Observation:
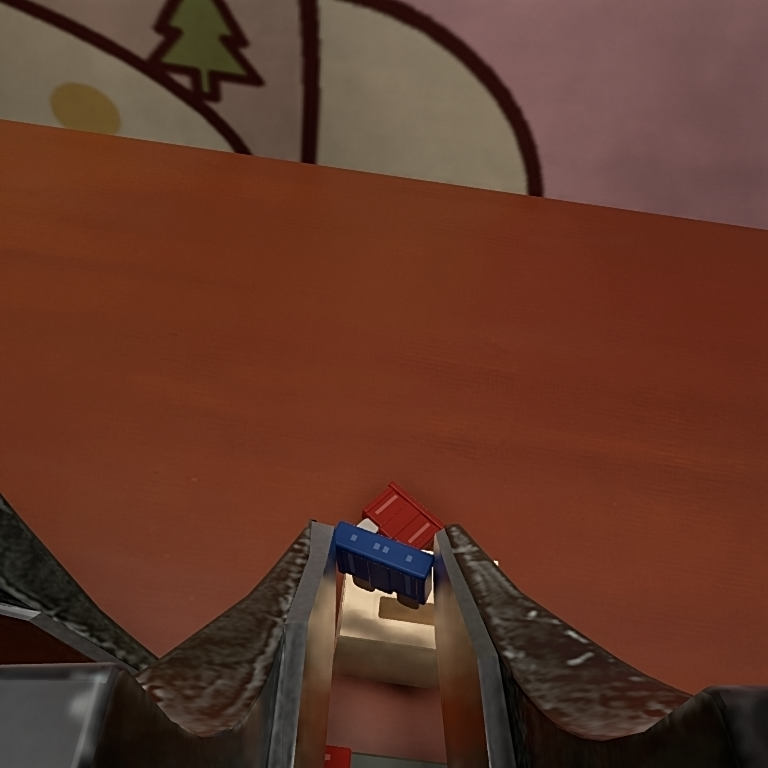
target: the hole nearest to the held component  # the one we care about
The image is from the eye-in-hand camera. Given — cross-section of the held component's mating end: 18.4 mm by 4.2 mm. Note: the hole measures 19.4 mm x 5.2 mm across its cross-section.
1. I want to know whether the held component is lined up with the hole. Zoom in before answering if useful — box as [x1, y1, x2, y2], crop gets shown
[220, 458, 530, 768]
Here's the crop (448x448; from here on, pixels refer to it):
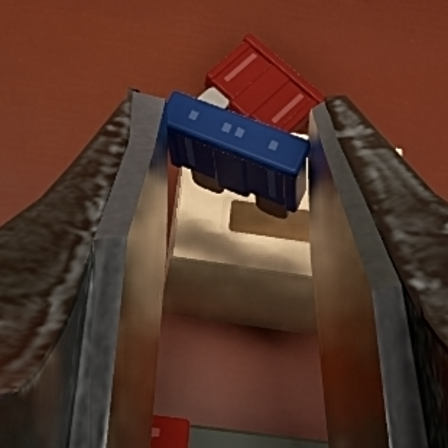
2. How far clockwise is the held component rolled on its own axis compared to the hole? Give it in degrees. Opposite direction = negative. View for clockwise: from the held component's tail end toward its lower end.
19
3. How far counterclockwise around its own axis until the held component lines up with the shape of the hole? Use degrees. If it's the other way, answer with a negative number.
19
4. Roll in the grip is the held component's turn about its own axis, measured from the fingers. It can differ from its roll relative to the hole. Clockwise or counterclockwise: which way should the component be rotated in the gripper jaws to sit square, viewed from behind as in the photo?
Counterclockwise
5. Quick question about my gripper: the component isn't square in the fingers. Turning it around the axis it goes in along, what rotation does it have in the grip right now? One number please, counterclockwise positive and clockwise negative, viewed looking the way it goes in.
-25°
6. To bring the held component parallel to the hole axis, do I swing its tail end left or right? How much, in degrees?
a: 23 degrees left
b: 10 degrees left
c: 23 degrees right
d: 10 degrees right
d
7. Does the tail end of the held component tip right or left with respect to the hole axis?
Left
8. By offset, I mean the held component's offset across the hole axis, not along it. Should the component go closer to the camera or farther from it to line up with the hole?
Farther
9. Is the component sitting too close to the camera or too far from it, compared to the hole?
Too close
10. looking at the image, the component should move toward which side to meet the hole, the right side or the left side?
the right side
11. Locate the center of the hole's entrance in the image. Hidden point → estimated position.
[293, 224]
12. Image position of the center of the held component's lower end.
[240, 200]
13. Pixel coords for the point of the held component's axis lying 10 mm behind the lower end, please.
[237, 166]
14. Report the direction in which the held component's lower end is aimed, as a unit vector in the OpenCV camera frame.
[0.05, 0.65, 0.76]
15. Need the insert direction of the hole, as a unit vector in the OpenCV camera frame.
[-0.12, 0.64, 0.75]
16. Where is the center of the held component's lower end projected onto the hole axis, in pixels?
[311, 175]
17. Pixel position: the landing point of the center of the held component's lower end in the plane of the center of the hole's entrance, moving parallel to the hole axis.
[227, 248]
